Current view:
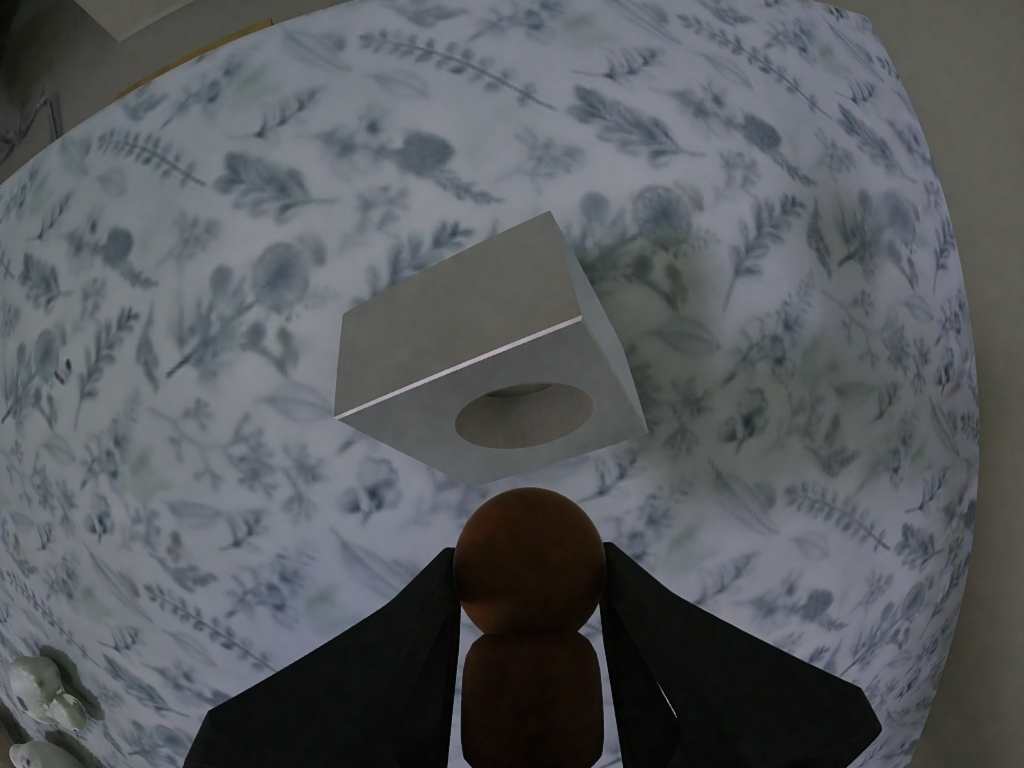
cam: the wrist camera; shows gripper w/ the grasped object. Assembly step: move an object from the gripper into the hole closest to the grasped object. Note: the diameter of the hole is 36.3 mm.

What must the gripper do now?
Swing the object's tail end 7° right, pivoting on its leading end. Move the object 2.1 mm right and 1.4 mm toward the camera. Then guide it straight in.
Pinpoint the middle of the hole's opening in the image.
[524, 419]
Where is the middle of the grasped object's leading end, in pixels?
[527, 489]
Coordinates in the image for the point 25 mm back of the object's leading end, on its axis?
[530, 591]
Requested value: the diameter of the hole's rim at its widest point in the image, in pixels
139
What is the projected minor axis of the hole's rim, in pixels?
63
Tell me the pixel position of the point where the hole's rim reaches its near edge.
[519, 384]
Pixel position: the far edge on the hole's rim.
[528, 447]
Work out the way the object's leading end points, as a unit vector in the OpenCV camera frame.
[-0.01, -0.87, 0.49]
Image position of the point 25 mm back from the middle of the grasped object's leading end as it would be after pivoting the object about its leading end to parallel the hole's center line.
[543, 589]
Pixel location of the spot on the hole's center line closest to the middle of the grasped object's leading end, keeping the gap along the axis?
[535, 486]
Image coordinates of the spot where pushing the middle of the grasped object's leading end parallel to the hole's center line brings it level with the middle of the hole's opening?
[517, 423]
